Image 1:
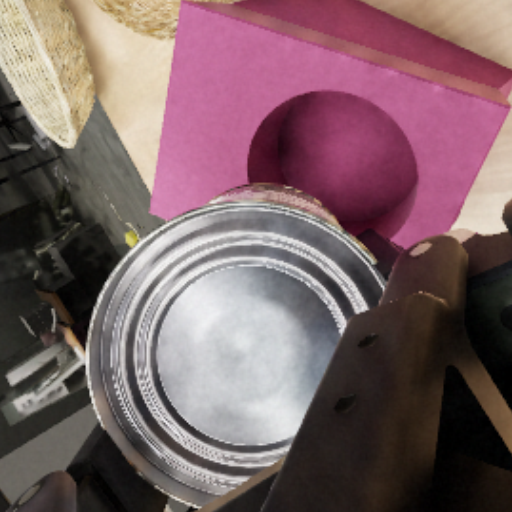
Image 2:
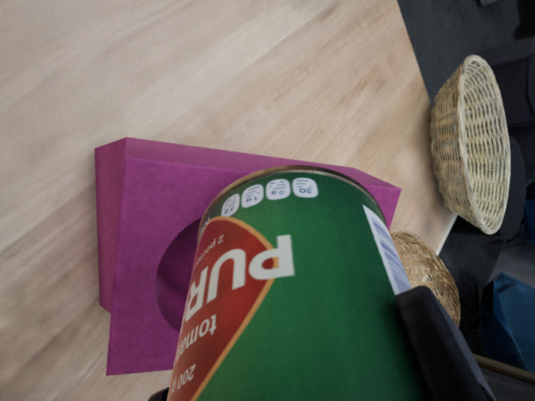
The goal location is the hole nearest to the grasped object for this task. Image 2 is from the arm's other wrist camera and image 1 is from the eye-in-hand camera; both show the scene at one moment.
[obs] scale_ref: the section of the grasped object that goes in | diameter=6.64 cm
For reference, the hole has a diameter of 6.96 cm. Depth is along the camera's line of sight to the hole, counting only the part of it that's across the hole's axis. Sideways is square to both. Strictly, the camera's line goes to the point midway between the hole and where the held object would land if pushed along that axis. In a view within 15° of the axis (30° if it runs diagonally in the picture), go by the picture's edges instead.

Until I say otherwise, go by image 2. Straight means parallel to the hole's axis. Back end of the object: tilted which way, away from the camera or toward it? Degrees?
Away from the camera, 8°
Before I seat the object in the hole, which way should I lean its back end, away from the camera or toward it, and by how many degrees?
Toward the camera, by 8 degrees.
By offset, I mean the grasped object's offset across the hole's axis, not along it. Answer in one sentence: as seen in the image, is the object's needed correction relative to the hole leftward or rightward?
Its needed correction is leftward.
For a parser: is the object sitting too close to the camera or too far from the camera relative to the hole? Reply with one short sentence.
It is too close to the camera.
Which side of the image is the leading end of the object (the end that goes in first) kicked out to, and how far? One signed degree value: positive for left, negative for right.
-24°
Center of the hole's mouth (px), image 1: [327, 178]
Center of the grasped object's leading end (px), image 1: [264, 270]
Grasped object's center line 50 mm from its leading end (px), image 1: [256, 318]
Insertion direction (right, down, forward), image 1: [0.33, -0.34, 0.88]
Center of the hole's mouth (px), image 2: [236, 279]
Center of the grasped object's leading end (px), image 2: [291, 242]
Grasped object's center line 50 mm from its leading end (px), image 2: [305, 384]
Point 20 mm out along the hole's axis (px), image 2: [248, 305]
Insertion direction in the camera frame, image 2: [-0.33, -0.32, 0.89]
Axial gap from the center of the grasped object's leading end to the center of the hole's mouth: 29.2 mm
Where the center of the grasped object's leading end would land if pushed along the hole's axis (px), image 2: [265, 213]
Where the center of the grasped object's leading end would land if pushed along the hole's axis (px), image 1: [288, 237]
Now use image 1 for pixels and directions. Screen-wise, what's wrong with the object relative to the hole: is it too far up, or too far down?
It's too far down on the screen.
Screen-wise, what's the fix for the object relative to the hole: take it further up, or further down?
Take it further up on the screen.
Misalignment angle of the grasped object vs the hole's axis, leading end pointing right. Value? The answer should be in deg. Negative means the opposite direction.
-19
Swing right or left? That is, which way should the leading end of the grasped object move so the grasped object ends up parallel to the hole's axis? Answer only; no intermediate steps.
Right
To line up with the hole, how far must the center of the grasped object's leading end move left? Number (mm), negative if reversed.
-16.1
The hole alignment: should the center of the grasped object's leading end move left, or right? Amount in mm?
Right, 16.1 mm
